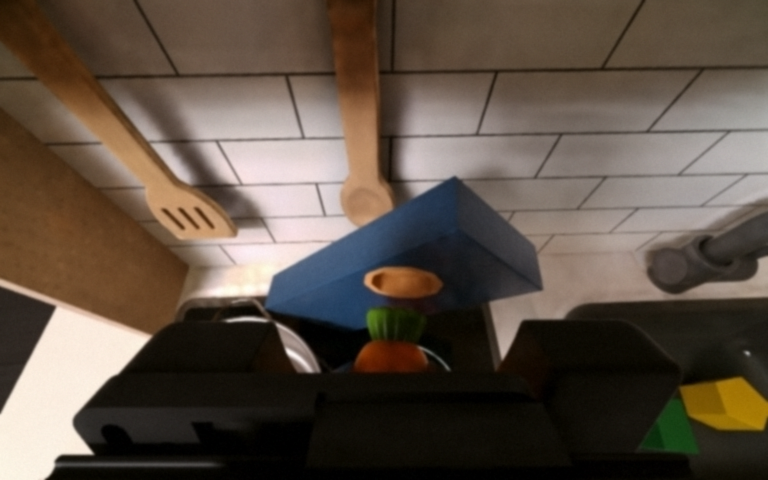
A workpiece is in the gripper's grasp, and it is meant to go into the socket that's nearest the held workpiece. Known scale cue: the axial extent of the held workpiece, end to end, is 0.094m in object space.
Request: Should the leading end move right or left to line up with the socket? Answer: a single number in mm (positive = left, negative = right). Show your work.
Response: Leading end at (396, 307), socket at (402, 284)
Gap along the axis ≈ 10.3 mm
Pushed straight in, it lands at (398, 288)
Its miss has a component of 4.3 px left
Scale that way ≈ 1.87 px/mm
Offset = 4.3 / 1.87 = 2.3 mm
Answer: -2.3
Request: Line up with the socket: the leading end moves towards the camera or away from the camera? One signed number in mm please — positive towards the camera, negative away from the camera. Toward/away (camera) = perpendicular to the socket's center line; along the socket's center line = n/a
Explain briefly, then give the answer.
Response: Leading end at (396, 307), socket at (402, 284)
Gap along the axis ≈ 10.3 mm
Pushed straight in, it lands at (398, 288)
Its miss has a component of 5.2 px away from the camera
Scale that way ≈ 0.72 px/mm
Offset = 5.2 / 0.72 = 7.2 mm
Answer: +7.2
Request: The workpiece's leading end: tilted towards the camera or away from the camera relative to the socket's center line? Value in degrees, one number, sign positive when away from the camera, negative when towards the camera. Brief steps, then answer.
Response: If it were straight, the workpiece would be seen about 71° from end-on
It's seen about 77° from end-on
Its tail end leans 77 - 71 = 6° away from the camera, so its leading end points towards the camera
Answer: -6
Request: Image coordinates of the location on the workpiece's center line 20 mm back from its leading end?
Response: (394, 346)
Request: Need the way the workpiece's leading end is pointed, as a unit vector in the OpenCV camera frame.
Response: [0.09, -0.90, 0.43]
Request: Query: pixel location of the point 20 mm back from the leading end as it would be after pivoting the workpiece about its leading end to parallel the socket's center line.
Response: (394, 346)
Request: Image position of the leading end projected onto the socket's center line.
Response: (401, 302)
